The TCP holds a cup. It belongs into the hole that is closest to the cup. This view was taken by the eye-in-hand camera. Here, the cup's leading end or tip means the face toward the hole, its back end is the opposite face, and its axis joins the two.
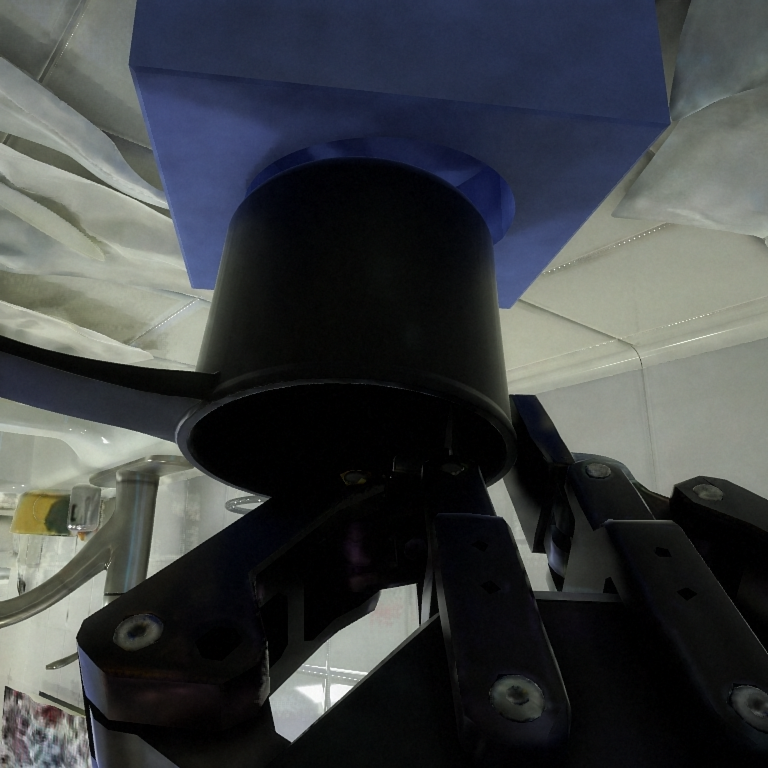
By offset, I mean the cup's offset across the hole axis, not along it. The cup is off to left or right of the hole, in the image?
Left

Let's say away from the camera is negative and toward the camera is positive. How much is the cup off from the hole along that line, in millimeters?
+1 mm

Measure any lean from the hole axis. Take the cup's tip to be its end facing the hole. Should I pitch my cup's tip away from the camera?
No.
